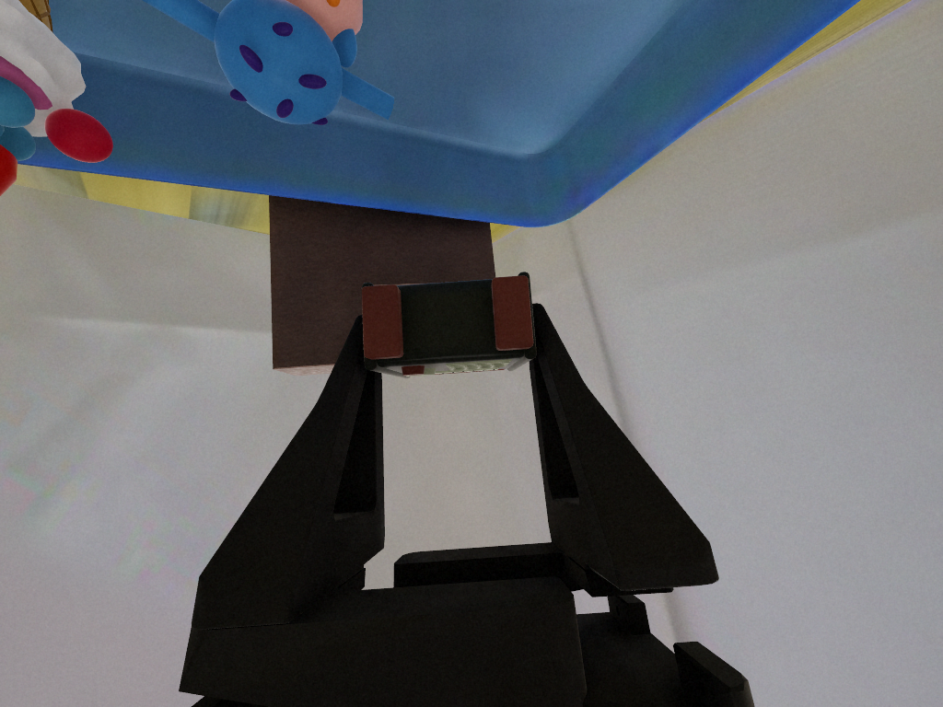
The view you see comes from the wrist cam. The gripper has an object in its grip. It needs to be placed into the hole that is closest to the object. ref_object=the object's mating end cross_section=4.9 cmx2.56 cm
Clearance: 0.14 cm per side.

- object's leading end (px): [457, 346]
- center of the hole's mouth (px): [419, 310]
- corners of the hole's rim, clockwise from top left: [364, 285], [467, 281], [472, 335], [367, 341]
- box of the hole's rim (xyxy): [364, 281, 472, 341]
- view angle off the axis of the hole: 15°
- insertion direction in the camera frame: [-0.17, 0.15, 0.97]
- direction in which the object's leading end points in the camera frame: [0.01, 0.11, 0.99]
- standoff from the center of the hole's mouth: 20.2 mm
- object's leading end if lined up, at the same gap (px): [420, 298]
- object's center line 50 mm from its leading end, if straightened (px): [479, 319]
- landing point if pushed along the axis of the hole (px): [451, 353]

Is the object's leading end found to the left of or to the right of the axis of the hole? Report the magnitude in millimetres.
right, 16.7 mm

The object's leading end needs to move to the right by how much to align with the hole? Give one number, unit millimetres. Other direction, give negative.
-16.7

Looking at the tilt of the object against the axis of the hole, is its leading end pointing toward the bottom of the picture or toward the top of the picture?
up

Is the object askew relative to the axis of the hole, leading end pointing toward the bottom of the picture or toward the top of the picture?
up

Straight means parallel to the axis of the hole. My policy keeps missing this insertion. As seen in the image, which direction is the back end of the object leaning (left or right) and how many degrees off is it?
Left, 11 degrees

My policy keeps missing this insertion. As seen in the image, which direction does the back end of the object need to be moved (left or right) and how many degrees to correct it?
Right, 11 degrees

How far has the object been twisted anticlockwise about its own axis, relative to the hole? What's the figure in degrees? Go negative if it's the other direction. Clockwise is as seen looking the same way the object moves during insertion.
-1

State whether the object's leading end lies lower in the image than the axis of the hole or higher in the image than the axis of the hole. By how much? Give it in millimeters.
lower, 21.1 mm

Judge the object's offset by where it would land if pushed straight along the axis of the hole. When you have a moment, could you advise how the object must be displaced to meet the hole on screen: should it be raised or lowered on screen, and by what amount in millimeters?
Raised, 21.1 mm
